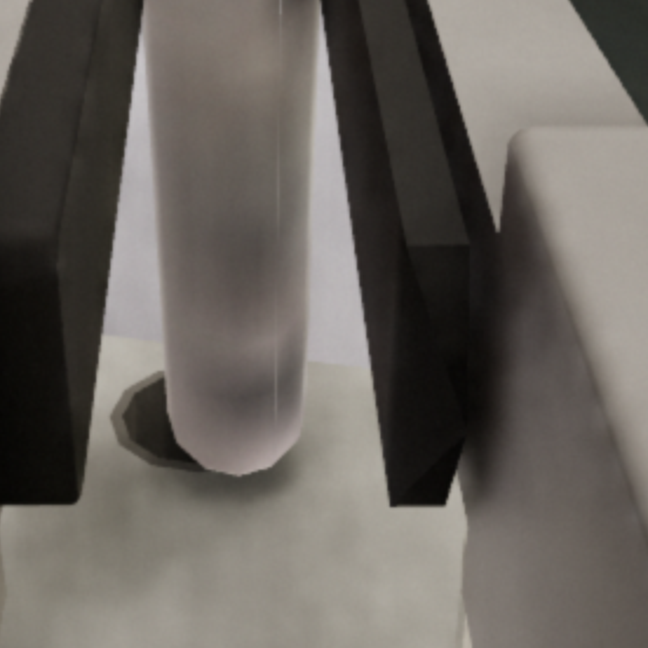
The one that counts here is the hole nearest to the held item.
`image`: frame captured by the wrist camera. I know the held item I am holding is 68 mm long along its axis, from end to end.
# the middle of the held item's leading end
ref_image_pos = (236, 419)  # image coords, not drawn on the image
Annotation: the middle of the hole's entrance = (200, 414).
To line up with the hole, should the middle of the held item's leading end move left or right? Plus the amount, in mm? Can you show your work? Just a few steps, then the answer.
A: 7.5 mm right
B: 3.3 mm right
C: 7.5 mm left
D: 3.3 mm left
Leading end at (236, 419), hole at (200, 414)
Gap along the axis ≈ 5.0 mm
Pushed straight in, it lands at (237, 470)
Its miss has a component of 36.6 px right
Scale that way ≈ 10.95 px/mm
Offset = 36.6 / 10.95 = 3.3 mm
Final answer: D

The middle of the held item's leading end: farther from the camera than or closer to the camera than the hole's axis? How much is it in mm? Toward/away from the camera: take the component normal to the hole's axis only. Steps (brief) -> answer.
Leading end at (236, 419), hole at (200, 414)
Gap along the axis ≈ 5.0 mm
Pushed straight in, it lands at (237, 470)
Its miss has a component of 56.9 px closer to the camera
Scale that way ≈ 6.78 px/mm
Offset = 56.9 / 6.78 = 8.4 mm
Final answer: Closer, 8.4 mm

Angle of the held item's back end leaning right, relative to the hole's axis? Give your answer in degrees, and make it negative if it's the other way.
-1

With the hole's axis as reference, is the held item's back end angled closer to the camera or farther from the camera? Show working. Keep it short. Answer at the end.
If it were straight, the held item would be seen about 56° from end-on
It's seen about 34° from end-on
Its back end leans 56 - 34 = 22° closer to the camera, so its leading end points farther from the camera
Final answer: Closer

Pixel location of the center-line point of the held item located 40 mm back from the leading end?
(231, 65)

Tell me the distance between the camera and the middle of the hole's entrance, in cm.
12.5 cm

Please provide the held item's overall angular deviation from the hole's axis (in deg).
22°
